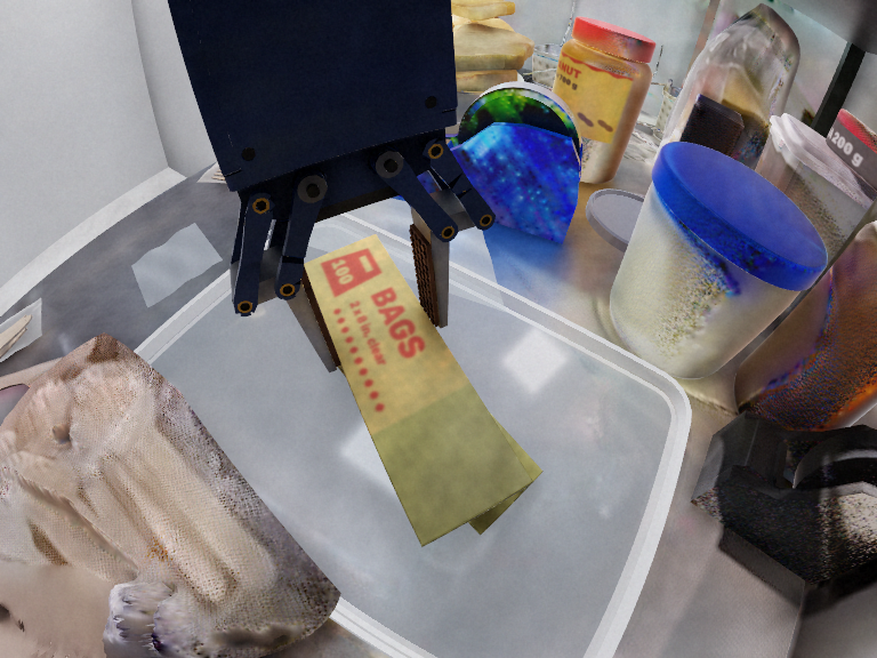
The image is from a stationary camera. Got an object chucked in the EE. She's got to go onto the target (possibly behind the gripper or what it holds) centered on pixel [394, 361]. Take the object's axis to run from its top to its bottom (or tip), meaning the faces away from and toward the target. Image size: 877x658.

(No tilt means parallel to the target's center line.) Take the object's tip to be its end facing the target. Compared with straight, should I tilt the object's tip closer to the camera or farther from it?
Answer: Farther from the camera.
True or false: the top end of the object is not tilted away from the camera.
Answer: False
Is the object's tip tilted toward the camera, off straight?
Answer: Yes.
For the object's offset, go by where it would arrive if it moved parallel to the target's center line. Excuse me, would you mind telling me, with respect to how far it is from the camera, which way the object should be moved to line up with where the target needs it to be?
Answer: Farther from the camera
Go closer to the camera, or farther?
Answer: Farther.
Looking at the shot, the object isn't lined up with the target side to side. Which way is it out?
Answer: Left
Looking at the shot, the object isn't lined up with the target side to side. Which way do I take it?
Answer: Right
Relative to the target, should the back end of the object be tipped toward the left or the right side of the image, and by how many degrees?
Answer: Toward the right side, 9 degrees
